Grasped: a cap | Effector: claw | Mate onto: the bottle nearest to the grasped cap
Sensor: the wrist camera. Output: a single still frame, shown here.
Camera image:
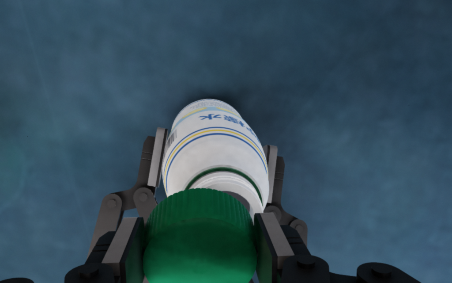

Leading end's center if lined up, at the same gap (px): (226, 236)
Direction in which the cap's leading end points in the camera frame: [-0.07, -0.45, 0.89]
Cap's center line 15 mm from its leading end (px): (200, 260)
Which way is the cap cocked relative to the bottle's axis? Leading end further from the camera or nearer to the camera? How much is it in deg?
Nearer, 15°
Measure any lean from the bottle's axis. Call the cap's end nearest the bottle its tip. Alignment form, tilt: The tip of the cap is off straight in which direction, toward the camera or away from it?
The tip is off straight by 15° toward the camera.
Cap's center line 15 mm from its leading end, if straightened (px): (200, 251)
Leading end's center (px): (199, 233)
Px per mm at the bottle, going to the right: 2.3
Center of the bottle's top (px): (223, 220)
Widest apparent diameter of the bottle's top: 80 px
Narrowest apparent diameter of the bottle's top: 74 px
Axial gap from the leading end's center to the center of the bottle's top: 15.6 mm
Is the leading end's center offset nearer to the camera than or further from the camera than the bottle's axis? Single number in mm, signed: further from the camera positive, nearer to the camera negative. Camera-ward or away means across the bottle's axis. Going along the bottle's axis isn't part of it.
-2.5
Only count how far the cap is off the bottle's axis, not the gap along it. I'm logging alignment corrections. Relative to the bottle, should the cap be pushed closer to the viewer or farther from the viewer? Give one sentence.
It should be pushed farther from the viewer.
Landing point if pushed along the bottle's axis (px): (199, 217)
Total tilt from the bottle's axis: 15°
